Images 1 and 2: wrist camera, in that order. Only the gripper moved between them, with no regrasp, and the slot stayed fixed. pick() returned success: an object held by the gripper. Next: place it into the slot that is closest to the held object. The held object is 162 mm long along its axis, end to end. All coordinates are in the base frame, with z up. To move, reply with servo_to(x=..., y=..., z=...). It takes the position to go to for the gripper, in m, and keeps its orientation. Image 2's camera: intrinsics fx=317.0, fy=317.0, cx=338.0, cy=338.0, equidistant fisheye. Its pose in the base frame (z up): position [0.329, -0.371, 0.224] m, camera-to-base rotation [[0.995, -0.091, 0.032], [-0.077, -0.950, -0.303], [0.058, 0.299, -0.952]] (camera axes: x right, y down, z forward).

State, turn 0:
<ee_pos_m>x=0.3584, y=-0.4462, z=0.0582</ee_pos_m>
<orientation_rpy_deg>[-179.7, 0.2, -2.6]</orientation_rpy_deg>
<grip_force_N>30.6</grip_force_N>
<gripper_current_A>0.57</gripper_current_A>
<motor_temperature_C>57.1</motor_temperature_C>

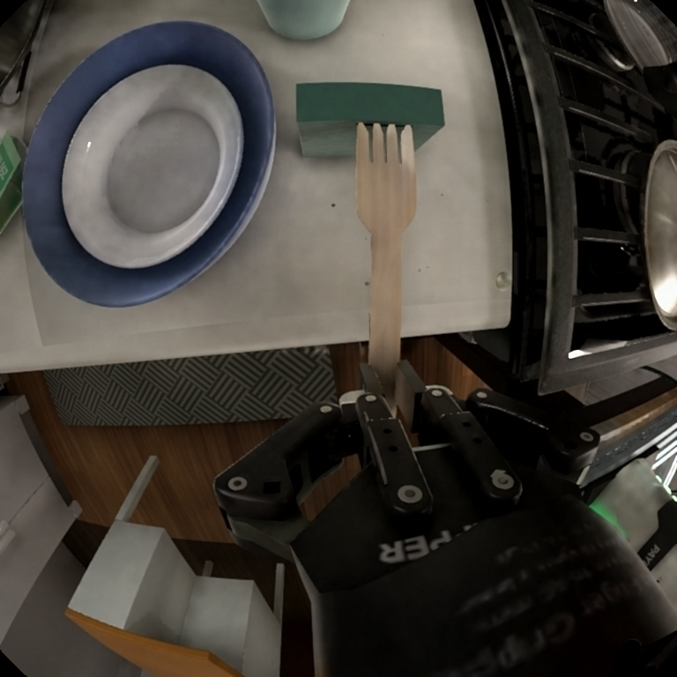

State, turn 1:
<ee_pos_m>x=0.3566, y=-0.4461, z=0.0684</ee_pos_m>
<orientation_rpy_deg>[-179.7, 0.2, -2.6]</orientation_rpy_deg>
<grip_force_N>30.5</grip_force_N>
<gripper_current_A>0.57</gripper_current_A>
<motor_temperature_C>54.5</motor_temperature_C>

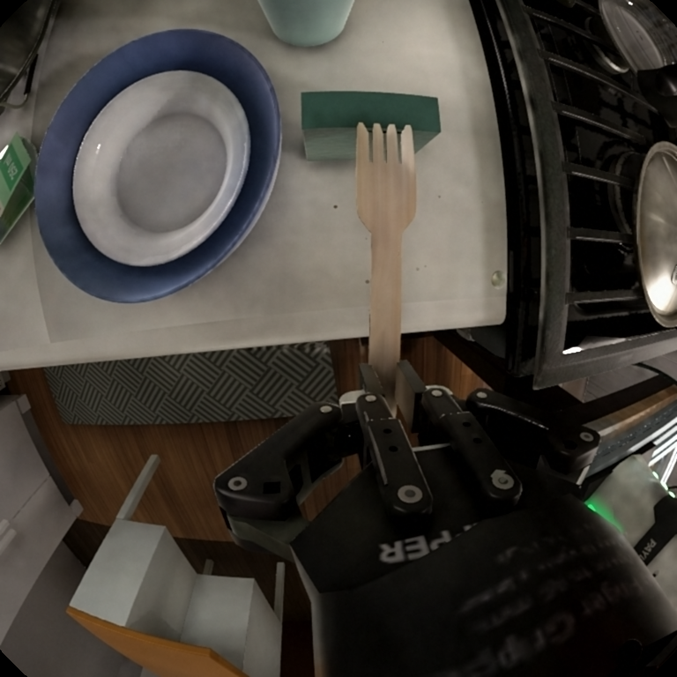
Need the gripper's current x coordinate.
0.3566
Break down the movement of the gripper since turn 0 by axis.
x=-0.0018, y=0.0001, z=0.0102
